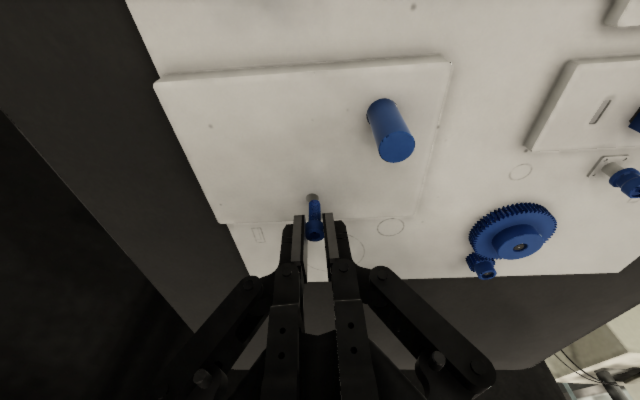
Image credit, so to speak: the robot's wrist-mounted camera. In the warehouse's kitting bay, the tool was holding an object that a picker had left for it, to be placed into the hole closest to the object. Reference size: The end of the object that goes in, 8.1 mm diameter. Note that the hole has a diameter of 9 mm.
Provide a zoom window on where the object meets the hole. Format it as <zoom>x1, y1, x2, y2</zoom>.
<zoom>260, 160, 360, 260</zoom>
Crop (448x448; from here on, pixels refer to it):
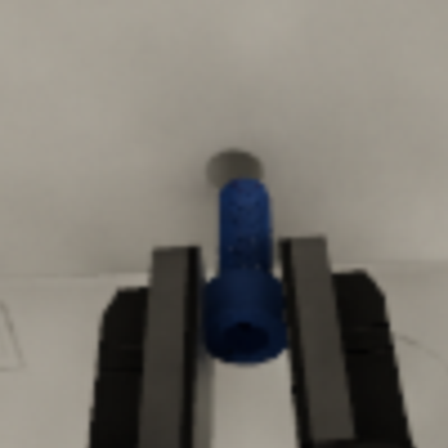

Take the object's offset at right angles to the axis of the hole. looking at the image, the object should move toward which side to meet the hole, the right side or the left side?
the left side

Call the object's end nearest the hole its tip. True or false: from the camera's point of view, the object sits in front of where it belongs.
False

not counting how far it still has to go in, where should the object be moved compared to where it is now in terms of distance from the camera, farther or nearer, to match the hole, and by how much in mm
nearer, 2.1 mm

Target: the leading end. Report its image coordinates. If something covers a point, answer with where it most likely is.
(244, 196)

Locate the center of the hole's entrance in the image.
(234, 172)

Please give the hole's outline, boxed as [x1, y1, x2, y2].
[206, 150, 262, 193]

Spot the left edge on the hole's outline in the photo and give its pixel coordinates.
(205, 171)

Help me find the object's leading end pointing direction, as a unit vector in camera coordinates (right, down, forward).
[-0.02, -0.70, 0.72]

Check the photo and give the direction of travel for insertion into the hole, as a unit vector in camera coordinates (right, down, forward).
[0.01, -0.67, 0.74]

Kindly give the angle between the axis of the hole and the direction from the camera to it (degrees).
42

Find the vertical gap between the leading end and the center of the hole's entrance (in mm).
3.4

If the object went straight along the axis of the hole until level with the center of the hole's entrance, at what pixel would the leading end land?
(245, 182)
